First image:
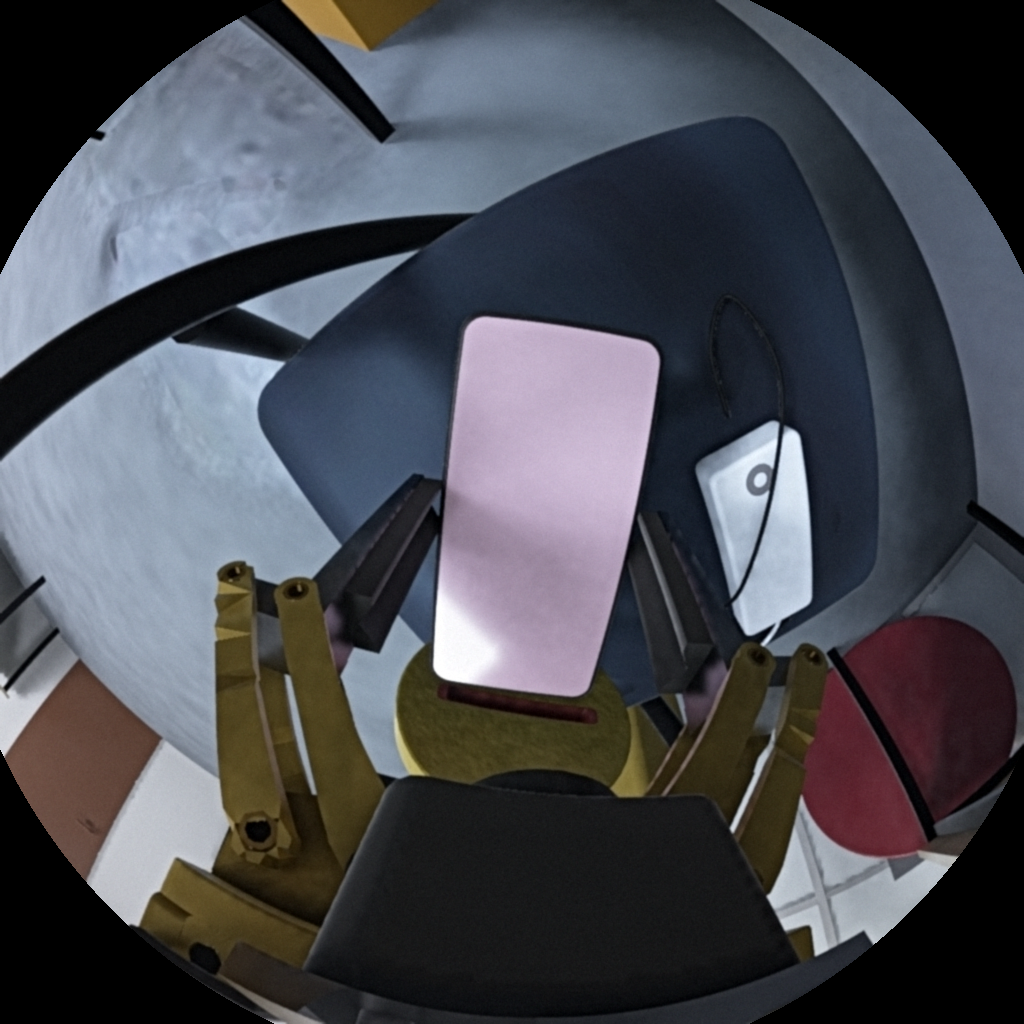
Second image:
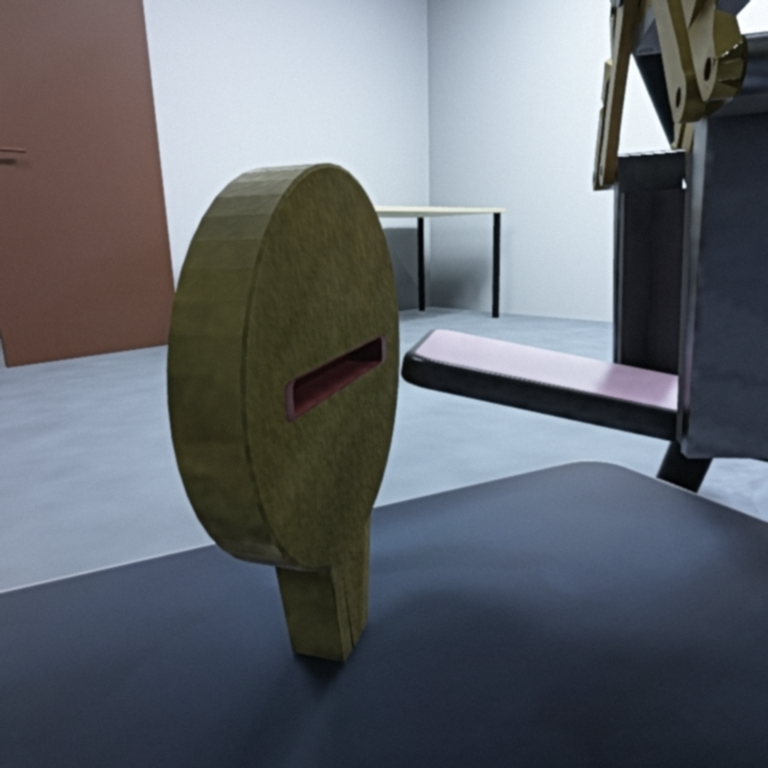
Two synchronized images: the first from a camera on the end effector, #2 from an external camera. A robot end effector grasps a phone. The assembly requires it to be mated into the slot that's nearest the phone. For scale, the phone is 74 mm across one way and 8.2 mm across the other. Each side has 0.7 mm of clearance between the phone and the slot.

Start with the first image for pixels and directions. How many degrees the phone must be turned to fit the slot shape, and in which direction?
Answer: 3° counterclockwise
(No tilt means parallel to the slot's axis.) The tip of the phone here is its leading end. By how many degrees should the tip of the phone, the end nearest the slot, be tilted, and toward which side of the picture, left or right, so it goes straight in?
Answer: 10° to the left
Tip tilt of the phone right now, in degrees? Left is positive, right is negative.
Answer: -10°
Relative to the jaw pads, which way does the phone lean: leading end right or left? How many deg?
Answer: 0 degrees
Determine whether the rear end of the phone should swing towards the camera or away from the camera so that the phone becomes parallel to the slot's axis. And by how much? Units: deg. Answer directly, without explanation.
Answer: towards, 9 degrees
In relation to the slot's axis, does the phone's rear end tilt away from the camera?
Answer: yes
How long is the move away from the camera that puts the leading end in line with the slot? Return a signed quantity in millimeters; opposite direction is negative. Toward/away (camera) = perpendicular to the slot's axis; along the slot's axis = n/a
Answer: 7.8
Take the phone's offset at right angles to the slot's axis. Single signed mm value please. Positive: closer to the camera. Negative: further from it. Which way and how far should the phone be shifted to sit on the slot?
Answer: -7.8
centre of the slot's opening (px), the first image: (520, 706)
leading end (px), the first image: (509, 687)
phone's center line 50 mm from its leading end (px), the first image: (525, 594)
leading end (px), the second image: (415, 350)
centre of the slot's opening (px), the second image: (345, 369)
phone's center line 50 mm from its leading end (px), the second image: (572, 382)
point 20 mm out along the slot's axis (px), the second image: (406, 372)
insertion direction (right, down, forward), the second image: [-0.95, -0.04, 0.30]
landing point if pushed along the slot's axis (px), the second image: (356, 348)
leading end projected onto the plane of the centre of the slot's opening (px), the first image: (499, 711)
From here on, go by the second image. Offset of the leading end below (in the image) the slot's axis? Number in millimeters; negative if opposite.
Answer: -7.1
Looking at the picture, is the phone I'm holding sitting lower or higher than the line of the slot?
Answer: higher
